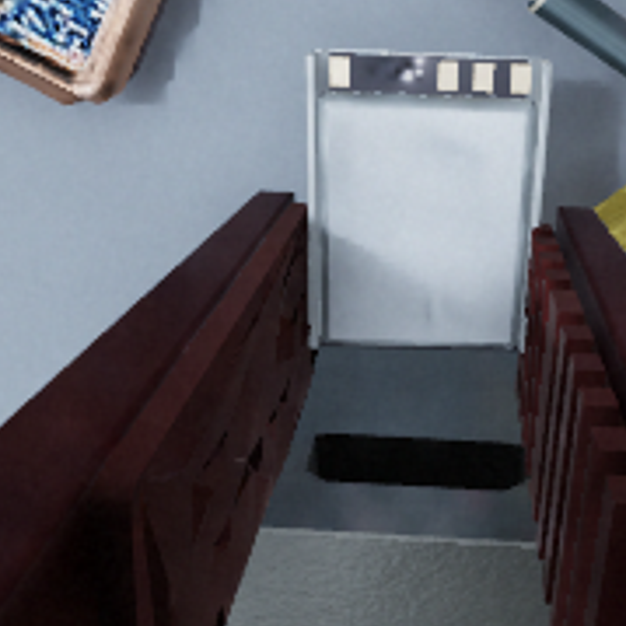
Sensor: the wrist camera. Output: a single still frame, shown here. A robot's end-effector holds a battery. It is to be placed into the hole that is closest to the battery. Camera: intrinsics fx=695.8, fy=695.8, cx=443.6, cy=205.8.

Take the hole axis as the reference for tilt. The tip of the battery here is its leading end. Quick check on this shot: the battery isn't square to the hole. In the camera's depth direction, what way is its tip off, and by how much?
Toward the camera, 9°

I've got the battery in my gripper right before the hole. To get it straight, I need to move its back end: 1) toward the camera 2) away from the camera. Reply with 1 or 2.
1

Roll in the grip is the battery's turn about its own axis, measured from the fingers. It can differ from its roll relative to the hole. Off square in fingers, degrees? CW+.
-2°

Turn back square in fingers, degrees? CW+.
+2°

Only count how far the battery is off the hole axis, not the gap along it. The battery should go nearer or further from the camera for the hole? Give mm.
Further, 5 mm.

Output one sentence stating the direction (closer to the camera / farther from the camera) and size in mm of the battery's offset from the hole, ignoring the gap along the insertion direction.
The battery is 5 mm closer to the camera.

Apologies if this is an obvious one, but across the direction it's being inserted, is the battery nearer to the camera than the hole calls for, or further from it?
nearer

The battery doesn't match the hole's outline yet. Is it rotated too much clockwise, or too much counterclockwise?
It's rotated too much counterclockwise.
